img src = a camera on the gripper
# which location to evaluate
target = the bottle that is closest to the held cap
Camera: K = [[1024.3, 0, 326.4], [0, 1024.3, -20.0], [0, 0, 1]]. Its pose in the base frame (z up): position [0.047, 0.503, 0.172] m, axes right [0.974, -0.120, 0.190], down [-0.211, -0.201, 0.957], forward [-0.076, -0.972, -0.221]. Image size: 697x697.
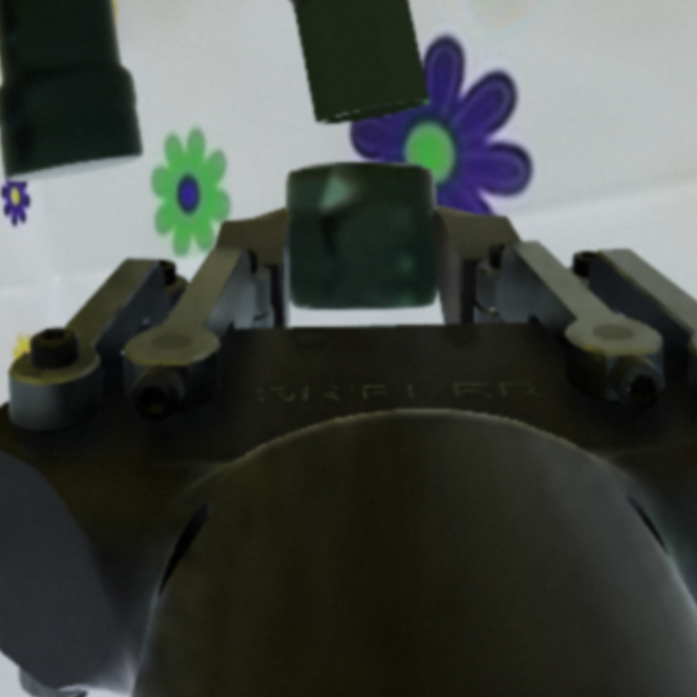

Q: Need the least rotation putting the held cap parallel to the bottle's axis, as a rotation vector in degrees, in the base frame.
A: [4, 10, 0]
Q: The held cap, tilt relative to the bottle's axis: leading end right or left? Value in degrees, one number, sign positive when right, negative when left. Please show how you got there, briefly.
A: Leading end at (359, 167)
20 mm back along its center line: (362, 264)
If it were straight, that would be at (378, 262)
The difference has a component of 16.2 px left
At about 4.76 px/mm, that's 16.2 / 4.76 = 3.4 mm
Its rear end leans asin(3.4 / 20) = 10° that way, so its leading end points right
So: 10
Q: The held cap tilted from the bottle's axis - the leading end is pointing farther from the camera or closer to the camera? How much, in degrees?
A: Farther, 3°
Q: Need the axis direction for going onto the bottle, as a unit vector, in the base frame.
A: [0.00, 0.00, -1.00]
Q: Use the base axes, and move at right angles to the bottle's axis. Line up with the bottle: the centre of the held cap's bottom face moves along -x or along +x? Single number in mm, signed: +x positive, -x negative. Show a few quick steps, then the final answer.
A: Move right ≈ 5.4 mm, along [1.00, -0.07, 0.00]
Move farther from the camera ≈ -0.8 mm, along [-0.07, -1.00, 0.00]
x: 5.4 × 1.0 + -0.8 × -0.07 = 5.5 mm
So: 5.5
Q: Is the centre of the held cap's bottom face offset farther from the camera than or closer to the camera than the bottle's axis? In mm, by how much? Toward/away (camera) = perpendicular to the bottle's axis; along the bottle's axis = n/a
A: Hard to tell from this view: probably between 3.0 mm closer and 19.0 mm farther. A closer look or another angle would help.
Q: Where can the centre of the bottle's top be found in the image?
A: (374, 112)
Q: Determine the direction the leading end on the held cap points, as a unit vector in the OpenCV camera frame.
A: [-0.02, -0.96, 0.27]
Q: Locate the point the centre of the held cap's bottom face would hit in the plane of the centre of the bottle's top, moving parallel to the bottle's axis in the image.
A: (350, 117)
